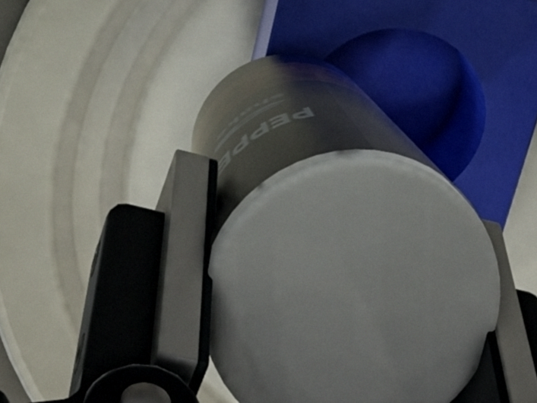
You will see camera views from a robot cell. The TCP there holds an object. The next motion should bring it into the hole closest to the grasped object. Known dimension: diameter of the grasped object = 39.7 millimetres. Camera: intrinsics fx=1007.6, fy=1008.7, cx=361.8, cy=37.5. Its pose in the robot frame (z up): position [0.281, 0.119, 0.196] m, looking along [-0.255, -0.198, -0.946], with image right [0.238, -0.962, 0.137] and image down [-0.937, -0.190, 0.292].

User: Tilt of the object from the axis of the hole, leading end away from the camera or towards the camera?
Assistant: Away
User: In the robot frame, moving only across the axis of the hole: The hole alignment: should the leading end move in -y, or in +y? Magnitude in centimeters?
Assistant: 2.27 cm -y
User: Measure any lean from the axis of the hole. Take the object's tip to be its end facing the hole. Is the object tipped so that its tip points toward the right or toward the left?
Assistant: Its tip points toward the left.
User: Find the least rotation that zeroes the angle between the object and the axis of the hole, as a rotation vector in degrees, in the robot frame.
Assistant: [0, -10, 0]
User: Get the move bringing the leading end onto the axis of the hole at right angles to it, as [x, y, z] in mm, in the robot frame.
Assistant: [8.1, -22.7, 0.0]
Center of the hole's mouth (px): [392, 120]
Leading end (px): [285, 145]
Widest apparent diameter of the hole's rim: 192 px
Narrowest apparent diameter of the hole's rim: 175 px
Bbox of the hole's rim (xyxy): [297, 28, 485, 206]
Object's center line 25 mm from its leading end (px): [299, 177]
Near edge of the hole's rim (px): [367, 32]
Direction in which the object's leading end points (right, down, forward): [-0.18, -0.13, 0.97]
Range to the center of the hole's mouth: 22.3 cm
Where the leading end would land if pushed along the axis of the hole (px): [284, 135]
